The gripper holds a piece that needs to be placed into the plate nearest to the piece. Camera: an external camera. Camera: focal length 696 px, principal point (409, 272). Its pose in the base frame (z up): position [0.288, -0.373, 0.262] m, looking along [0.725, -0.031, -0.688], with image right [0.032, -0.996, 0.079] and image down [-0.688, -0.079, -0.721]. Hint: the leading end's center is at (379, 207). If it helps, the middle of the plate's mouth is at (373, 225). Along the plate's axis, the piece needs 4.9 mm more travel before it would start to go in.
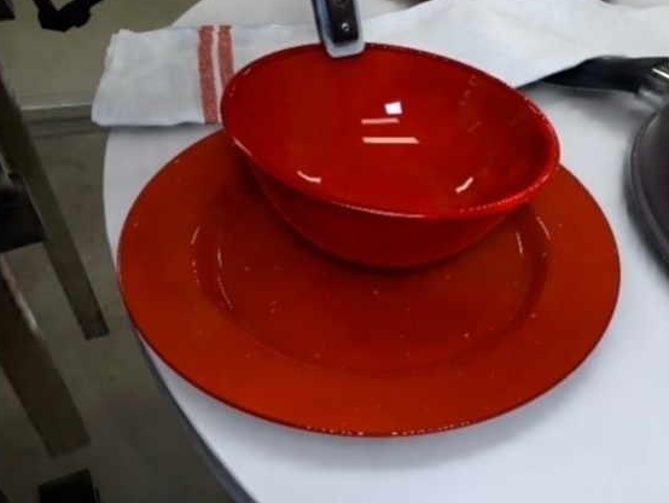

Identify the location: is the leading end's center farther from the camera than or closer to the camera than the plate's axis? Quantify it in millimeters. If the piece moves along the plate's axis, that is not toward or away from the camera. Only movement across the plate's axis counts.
9.6 mm farther
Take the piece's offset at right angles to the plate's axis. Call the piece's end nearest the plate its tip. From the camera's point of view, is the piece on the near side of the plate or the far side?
The far side.
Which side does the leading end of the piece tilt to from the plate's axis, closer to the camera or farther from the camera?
closer
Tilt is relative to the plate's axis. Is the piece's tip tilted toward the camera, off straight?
Yes.
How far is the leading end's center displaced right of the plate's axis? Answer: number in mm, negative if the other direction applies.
2.5
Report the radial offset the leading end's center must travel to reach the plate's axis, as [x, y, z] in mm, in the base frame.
[-9.7, 2.2, 0.0]
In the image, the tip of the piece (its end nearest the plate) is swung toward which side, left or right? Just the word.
left
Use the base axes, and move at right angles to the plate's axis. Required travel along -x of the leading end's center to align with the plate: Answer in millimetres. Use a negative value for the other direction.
9.7
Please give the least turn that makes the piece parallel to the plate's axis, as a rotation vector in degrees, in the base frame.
[-5, -3, 0]
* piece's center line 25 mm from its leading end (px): (385, 167)
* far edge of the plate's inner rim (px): (381, 104)
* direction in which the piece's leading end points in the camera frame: [-0.16, 0.75, 0.65]
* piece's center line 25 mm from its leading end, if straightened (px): (381, 168)
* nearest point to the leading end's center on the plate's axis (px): (373, 218)
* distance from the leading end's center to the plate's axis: 9.9 mm
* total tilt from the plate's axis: 6 degrees
